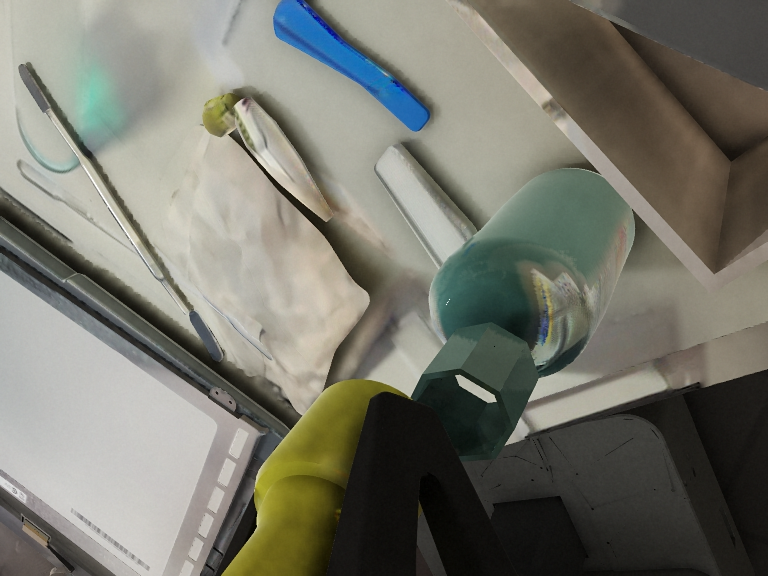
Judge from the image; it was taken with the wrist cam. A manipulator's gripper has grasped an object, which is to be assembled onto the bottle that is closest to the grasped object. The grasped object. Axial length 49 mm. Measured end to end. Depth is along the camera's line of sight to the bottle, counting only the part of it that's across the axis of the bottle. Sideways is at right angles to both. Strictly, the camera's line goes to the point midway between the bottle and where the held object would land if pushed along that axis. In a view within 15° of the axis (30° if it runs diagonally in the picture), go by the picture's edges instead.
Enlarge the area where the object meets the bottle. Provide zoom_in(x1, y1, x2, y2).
zoom_in(180, 206, 550, 576)
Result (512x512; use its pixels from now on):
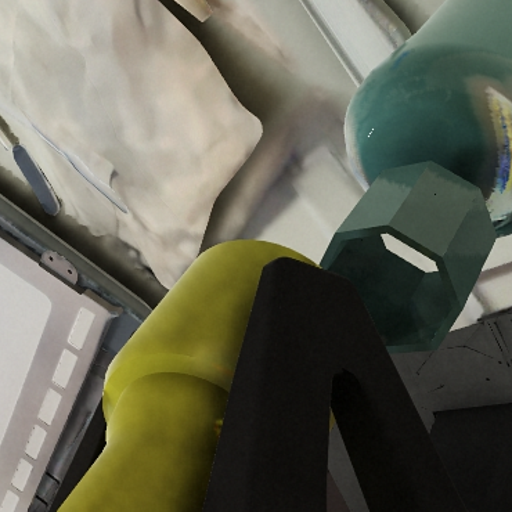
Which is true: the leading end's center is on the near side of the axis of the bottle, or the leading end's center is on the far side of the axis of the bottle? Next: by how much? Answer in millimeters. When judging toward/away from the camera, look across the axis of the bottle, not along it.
far side, 5.6 mm
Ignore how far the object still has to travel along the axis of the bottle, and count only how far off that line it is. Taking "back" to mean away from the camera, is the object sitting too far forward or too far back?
too far back
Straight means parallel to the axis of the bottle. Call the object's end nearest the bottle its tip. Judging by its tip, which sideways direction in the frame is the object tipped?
Left
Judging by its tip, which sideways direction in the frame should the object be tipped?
Right
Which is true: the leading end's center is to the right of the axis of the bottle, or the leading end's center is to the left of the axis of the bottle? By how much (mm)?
left, 11.3 mm
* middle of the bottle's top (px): (386, 291)
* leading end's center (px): (275, 318)
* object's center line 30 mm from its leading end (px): (176, 466)
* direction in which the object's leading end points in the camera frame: [0.40, -0.42, 0.82]
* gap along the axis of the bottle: 12.9 mm
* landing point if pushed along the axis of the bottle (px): (310, 272)
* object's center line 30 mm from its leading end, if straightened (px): (170, 459)
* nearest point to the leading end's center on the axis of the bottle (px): (356, 341)
